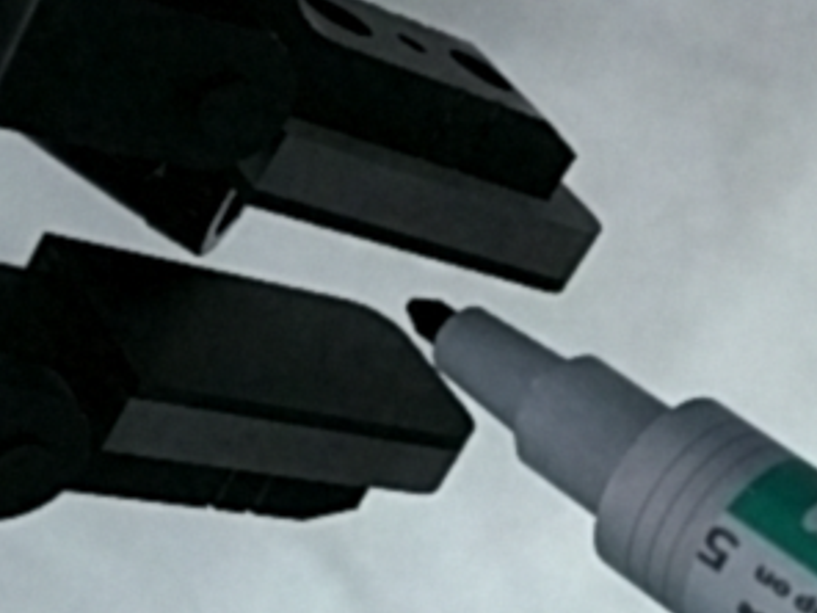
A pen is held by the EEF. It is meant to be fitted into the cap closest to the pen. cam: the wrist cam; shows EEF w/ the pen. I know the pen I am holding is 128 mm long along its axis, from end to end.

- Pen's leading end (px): (411, 304)
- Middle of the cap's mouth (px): (251, 182)
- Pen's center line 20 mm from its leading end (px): (565, 413)
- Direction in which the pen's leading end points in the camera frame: [-0.75, -0.44, 0.50]
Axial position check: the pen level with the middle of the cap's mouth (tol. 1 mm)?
No
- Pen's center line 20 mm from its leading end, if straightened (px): (597, 420)
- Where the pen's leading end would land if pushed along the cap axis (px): (240, 198)
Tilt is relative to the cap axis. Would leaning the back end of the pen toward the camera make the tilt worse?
Yes
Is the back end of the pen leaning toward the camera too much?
Yes
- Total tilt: 33 degrees
